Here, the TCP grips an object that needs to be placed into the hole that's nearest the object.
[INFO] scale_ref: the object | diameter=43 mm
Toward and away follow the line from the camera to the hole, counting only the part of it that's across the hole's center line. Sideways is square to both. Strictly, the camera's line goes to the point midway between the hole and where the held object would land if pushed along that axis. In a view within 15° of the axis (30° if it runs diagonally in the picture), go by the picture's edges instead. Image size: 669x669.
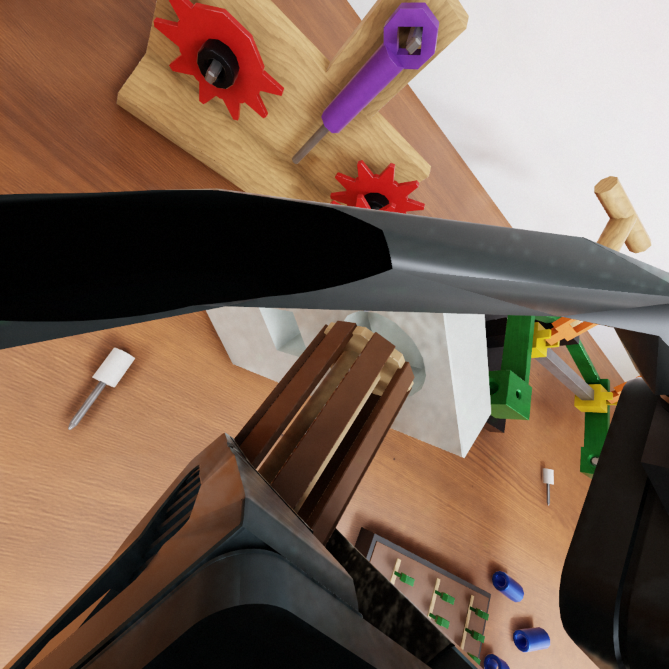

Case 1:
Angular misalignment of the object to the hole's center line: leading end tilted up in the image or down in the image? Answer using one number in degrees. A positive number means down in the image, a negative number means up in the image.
-11
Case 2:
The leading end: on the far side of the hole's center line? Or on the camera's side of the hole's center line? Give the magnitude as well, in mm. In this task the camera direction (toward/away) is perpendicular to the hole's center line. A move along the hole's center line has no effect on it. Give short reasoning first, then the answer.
Leading end at (365, 359), hole at (379, 355)
Gap along the axis ≈ 9.6 mm
Pushed straight in, it lands at (378, 346)
Its miss has a component of 5.9 px towards the camera
Scale that way ≈ 1.43 px/mm
Offset = 5.9 / 1.43 = 4.1 mm
=> Camera's side, 4.1 mm
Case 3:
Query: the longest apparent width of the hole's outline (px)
104 px
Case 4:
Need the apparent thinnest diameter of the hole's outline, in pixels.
63 px
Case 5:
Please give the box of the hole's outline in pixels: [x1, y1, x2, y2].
[339, 310, 425, 396]
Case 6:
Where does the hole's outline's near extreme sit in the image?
(405, 331)
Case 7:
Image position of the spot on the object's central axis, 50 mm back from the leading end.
(294, 465)
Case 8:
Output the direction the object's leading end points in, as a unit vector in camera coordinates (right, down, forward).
[0.53, -0.69, 0.49]
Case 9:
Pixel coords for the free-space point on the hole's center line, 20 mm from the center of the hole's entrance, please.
(351, 383)
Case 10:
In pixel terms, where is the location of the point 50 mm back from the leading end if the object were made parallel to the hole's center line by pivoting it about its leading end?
(275, 443)
